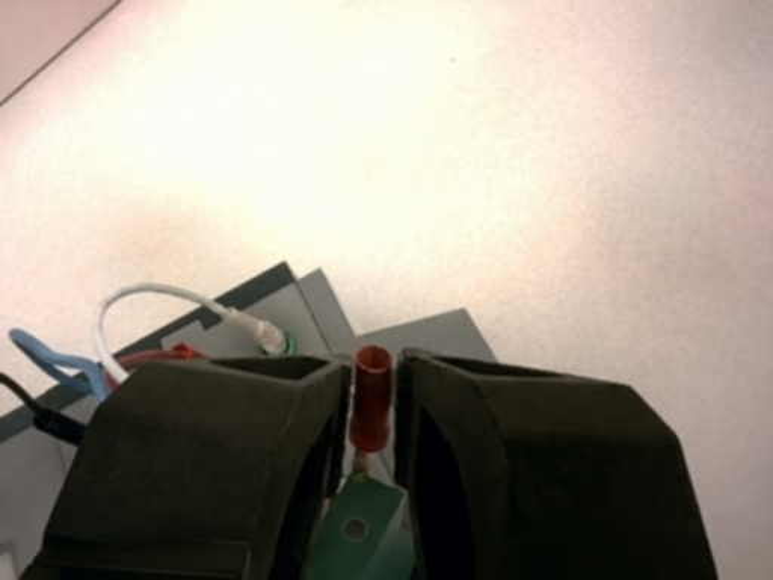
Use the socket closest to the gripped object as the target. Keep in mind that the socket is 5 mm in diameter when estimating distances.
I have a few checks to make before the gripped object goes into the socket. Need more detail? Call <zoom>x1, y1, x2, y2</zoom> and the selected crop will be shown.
<zoom>270, 380, 450, 560</zoom>
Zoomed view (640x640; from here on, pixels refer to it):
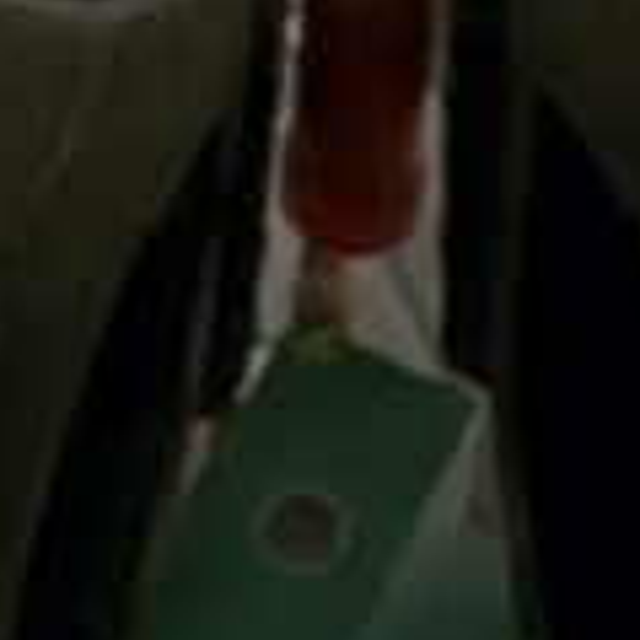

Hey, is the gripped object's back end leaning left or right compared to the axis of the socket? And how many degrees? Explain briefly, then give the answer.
Leading end at (317, 350)
30 mm back along its center line: (341, 87)
If it were straight, that would be at (339, 64)
The difference has a component of 3.9 px right
At about 18.0 px/mm, that's 3.9 / 18.0 = 0.2 mm
Its back end leans asin(0.2 / 30) = 0° that way
Answer: 0 degrees

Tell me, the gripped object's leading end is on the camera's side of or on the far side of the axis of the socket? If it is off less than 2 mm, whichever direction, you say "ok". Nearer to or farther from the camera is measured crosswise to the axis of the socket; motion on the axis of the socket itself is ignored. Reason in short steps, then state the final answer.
Leading end at (317, 350), socket at (301, 529)
Gap along the axis ≈ 4.5 mm
Pushed straight in, it lands at (314, 386)
Its miss has a component of 142.8 px away from the camera
Scale that way ≈ 14.39 px/mm
Offset = 142.8 / 14.39 = 9.9 mm
Answer: Far side

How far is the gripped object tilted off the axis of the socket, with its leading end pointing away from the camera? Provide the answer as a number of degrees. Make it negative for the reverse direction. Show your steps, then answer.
If it were straight, the gripped object would be seen about 31° from end-on
It's seen about 28° from end-on
Its back end leans 31 - 28 = 3° towards the camera, so its leading end points away from the camera
Answer: 3

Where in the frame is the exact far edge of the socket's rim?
(304, 491)

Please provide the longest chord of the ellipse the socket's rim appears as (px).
81

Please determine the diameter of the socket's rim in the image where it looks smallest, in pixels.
75

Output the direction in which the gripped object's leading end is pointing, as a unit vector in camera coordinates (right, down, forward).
[-0.07, 0.68, 0.73]

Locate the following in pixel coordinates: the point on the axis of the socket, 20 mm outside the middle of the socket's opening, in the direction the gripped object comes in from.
(314, 359)
